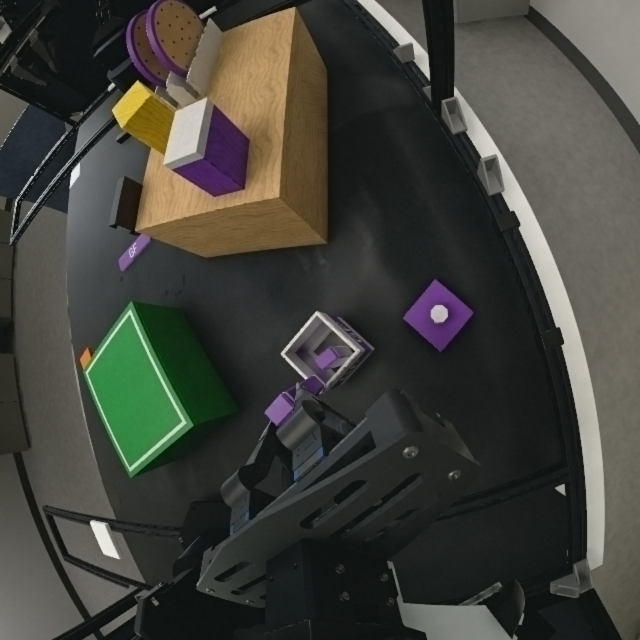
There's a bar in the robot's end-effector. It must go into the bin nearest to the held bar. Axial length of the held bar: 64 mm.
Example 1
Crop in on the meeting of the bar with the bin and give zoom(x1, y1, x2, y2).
zoom(190, 240, 450, 500)
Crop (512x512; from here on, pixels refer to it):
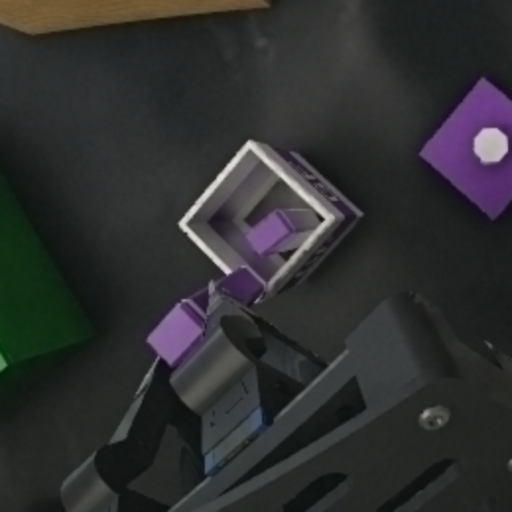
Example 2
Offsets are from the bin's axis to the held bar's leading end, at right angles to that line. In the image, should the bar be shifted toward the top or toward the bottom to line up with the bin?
Toward the top
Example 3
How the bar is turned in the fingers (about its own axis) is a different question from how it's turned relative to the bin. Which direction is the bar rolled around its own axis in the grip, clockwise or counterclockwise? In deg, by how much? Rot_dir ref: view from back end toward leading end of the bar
1° clockwise
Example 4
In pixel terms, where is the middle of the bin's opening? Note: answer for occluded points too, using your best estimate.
[252, 222]
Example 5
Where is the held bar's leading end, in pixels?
[243, 290]
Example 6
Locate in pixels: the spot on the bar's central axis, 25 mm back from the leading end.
[221, 305]
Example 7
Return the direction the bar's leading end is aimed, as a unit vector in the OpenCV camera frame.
[0.31, -0.03, 0.95]
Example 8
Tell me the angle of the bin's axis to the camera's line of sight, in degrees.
19
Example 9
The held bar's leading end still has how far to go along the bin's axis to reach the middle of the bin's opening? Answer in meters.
Can't tell exactly from this far: about 0.003 to 0.031 m. A closer look would settle it.
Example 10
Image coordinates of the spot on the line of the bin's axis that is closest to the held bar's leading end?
[241, 223]
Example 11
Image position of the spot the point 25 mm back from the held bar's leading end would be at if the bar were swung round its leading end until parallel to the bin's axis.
[221, 299]
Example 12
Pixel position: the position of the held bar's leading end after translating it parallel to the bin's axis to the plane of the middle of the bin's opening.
[255, 285]
